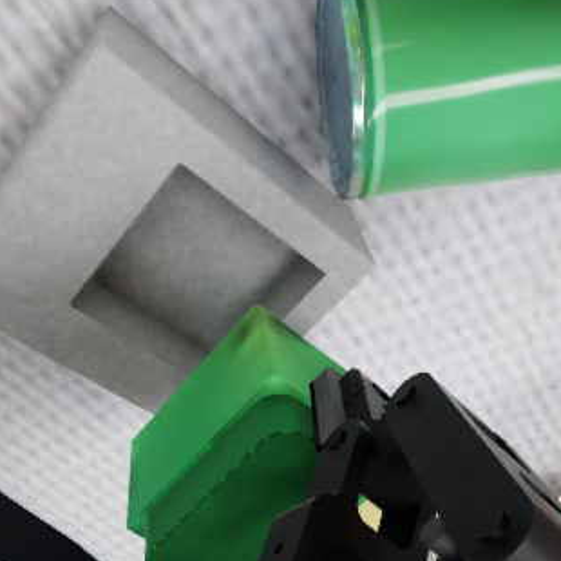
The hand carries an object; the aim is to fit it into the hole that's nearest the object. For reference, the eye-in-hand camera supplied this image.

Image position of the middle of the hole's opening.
(198, 289)
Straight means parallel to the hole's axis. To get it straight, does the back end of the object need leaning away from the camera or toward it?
Away from the camera
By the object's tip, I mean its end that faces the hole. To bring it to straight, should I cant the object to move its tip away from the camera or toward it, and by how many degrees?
Tip toward the camera, 6°
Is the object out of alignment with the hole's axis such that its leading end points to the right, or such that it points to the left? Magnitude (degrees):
left, 1°
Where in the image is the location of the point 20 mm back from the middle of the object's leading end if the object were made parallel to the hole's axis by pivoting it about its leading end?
(273, 469)
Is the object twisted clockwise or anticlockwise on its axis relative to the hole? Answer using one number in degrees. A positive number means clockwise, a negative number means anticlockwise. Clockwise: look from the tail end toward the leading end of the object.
1
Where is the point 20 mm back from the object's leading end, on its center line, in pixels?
(273, 464)
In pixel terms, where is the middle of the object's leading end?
(266, 426)
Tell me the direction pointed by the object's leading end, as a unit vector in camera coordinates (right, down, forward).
[-0.11, -0.57, 0.82]
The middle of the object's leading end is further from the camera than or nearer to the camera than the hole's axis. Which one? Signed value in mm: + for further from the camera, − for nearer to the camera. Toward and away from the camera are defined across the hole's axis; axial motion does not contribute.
26.3
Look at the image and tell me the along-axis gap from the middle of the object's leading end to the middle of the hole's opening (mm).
45.1 mm
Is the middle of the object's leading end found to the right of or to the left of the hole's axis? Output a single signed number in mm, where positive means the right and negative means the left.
16.9
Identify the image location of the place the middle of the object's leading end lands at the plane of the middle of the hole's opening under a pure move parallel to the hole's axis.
(252, 346)
